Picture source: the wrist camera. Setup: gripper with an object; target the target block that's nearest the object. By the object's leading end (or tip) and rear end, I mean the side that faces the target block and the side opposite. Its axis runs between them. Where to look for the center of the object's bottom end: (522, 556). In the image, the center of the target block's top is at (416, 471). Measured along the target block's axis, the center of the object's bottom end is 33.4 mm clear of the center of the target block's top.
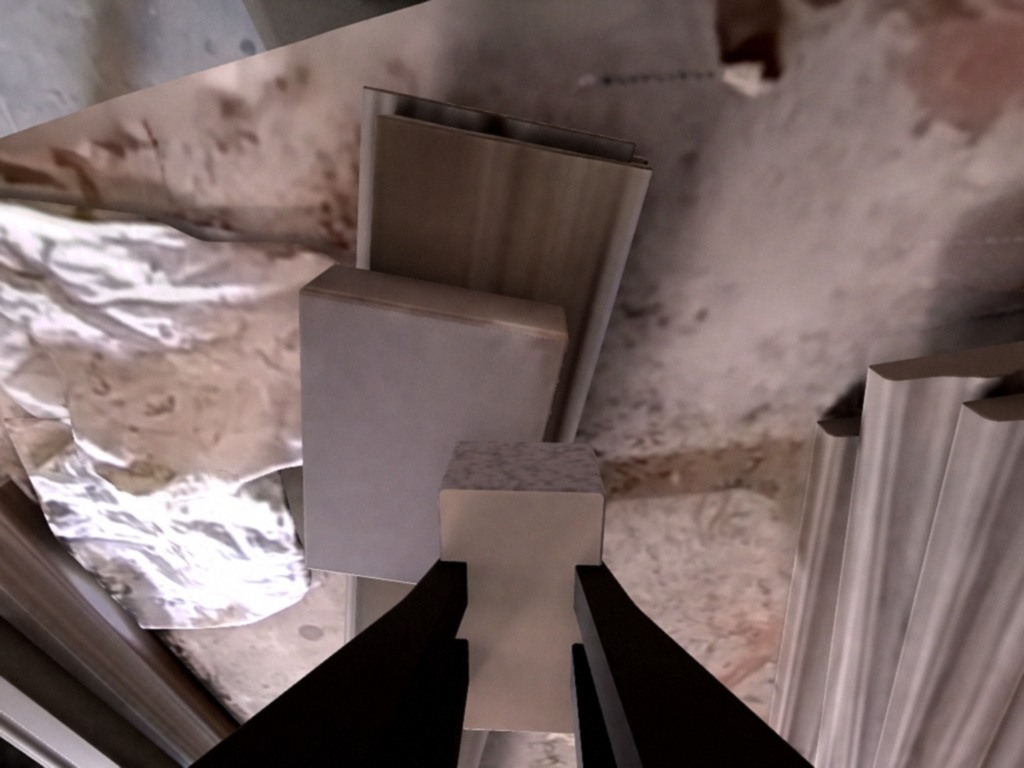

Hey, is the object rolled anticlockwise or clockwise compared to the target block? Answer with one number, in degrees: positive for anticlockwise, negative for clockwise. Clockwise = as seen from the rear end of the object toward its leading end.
11

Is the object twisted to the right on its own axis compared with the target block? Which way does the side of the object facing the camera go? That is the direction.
No

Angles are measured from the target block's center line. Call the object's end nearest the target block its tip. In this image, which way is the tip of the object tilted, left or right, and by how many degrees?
Right, 2 degrees

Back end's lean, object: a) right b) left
b

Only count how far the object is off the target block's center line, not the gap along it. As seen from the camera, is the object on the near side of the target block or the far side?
near

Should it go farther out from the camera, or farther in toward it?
Farther out from the camera, 8.7 mm.

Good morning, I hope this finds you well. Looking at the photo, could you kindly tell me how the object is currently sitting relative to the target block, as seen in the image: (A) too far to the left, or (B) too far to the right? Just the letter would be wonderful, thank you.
B

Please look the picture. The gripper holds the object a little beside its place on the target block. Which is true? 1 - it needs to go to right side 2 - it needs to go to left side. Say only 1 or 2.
2

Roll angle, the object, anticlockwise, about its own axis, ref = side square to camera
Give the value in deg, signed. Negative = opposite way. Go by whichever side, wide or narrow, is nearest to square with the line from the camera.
1

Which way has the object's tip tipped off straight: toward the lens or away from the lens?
Away from the lens, by 10°.

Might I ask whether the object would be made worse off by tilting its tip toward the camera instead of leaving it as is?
No
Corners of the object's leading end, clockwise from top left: (453, 439), (594, 442), (581, 657), (461, 652)
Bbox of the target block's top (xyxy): [295, 287, 571, 601]
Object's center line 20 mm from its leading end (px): (519, 621)
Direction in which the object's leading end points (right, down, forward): [0.04, -0.30, 0.95]
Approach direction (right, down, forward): [0.04, -0.48, 0.88]
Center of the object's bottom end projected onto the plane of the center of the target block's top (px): (524, 466)
